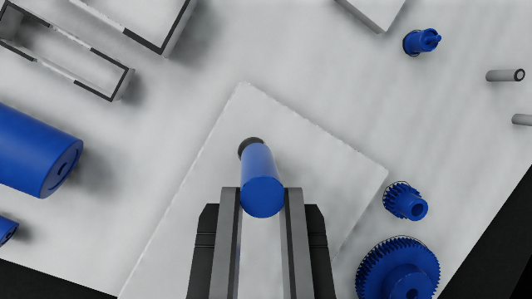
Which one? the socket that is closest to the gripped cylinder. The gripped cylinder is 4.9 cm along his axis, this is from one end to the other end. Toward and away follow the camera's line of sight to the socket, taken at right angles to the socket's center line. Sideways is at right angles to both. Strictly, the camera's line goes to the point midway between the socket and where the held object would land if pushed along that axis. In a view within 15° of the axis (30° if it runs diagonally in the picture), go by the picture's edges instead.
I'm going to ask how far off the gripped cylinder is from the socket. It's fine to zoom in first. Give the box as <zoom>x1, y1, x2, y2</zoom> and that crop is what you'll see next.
<zoom>210, 120, 310, 220</zoom>
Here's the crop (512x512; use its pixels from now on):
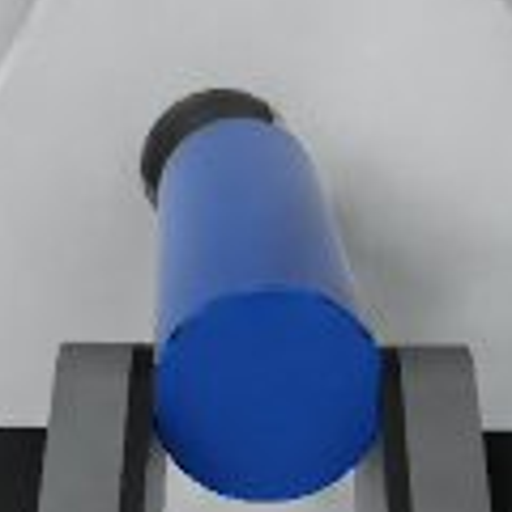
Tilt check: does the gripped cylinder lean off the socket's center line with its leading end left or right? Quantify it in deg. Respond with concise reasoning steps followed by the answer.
Leading end at (239, 193)
30 mm back along its center line: (254, 298)
If it were straight, that would be at (296, 286)
The difference has a component of 42.4 px left
At about 12.53 px/mm, that's 42.4 / 12.53 = 3.4 mm
Its back end leans asin(3.4 / 30) = 7° that way, so its leading end points right
Final answer: Right, 7°
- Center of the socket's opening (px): (220, 166)
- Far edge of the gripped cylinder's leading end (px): (279, 258)
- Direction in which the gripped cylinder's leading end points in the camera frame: [-0.07, -0.25, 0.96]
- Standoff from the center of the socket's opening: 12.1 mm
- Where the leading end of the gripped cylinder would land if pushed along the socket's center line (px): (222, 165)
